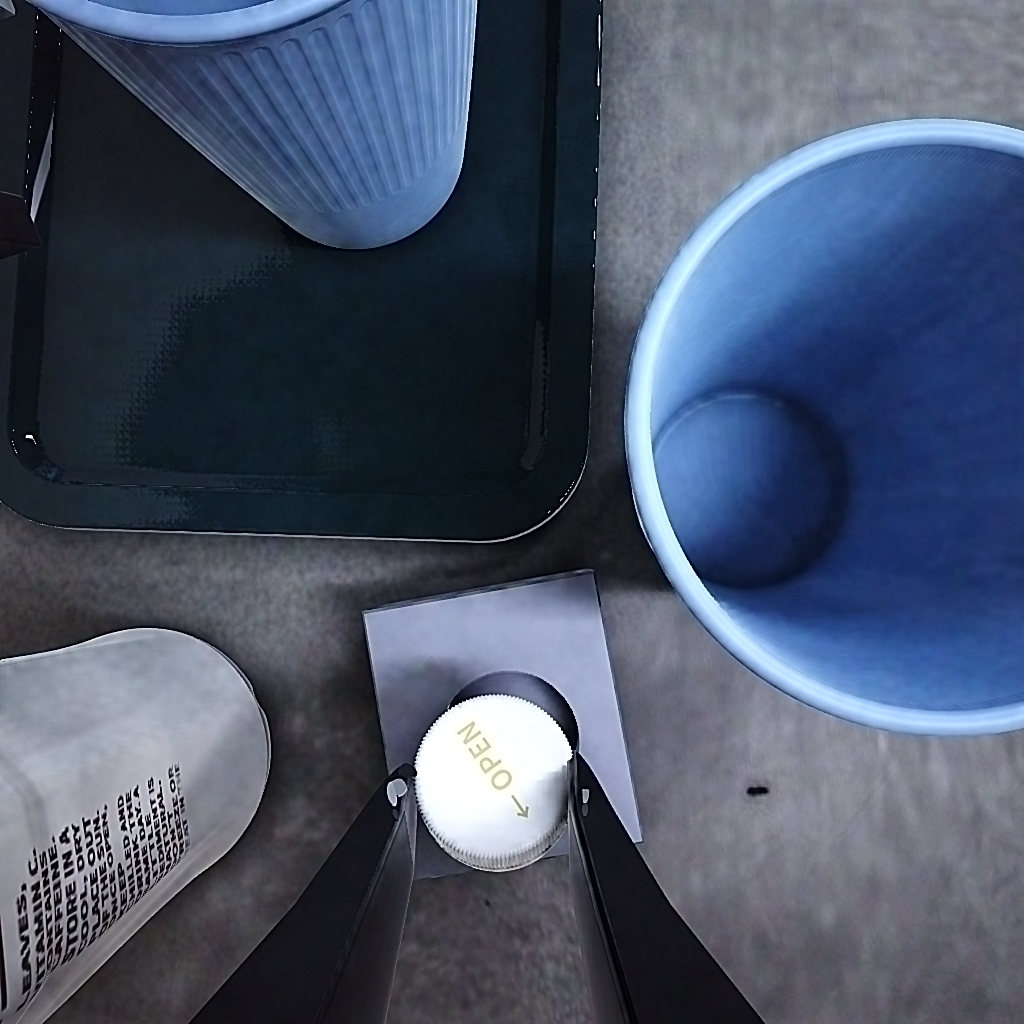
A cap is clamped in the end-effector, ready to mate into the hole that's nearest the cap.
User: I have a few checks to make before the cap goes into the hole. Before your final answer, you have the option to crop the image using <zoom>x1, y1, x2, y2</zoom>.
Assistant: <zoom>390, 660, 680, 950</zoom>
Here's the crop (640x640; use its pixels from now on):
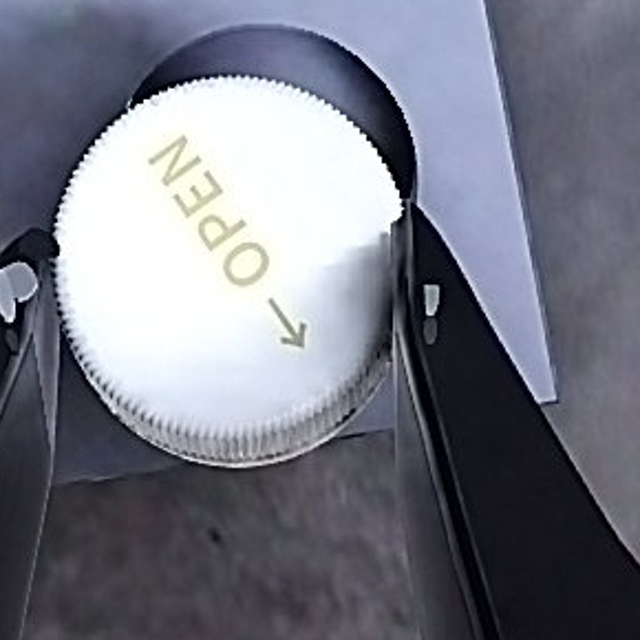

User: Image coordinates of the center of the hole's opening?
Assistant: (262, 179)

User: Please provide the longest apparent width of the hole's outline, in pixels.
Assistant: 315 px

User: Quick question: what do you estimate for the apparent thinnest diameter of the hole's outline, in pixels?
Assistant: 307 px

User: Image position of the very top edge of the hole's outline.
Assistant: (263, 23)

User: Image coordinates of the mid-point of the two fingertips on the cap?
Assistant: (234, 270)

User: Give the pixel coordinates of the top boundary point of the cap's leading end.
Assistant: (245, 122)

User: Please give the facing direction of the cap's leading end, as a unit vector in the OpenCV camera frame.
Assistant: [0.05, 0.51, 0.86]

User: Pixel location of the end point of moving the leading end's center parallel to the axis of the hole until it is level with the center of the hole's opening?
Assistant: (250, 226)

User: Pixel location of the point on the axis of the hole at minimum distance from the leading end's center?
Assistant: (254, 234)

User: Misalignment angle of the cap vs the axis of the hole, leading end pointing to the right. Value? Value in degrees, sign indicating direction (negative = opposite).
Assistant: 1

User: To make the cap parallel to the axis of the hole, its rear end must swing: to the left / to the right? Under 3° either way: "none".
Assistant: none

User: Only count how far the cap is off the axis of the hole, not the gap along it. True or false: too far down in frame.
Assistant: True

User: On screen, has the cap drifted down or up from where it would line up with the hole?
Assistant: Down

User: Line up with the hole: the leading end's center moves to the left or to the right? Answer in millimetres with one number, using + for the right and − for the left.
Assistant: 1.3

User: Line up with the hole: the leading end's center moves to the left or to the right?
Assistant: right

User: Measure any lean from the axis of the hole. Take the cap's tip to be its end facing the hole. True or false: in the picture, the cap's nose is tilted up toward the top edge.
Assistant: False

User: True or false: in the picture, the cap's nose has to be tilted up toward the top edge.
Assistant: True

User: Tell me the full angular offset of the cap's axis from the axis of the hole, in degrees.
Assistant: 28°
